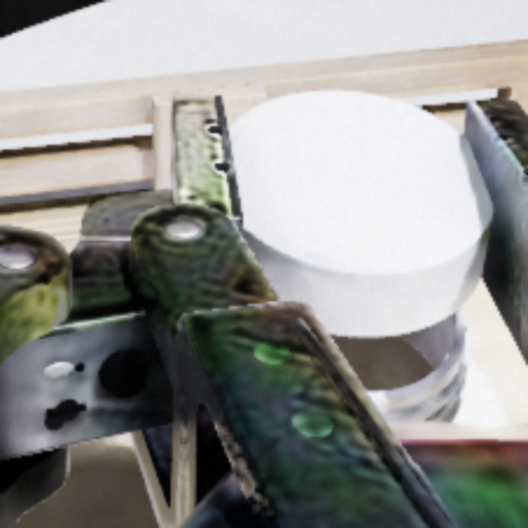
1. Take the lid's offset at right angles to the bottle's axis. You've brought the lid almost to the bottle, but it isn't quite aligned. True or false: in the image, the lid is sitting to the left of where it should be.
True

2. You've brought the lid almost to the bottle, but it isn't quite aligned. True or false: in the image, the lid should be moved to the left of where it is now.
False

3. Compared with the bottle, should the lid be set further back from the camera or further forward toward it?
Further back

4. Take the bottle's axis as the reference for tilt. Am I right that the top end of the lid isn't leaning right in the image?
No

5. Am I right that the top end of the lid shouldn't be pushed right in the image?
Yes

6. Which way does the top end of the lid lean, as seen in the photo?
Right
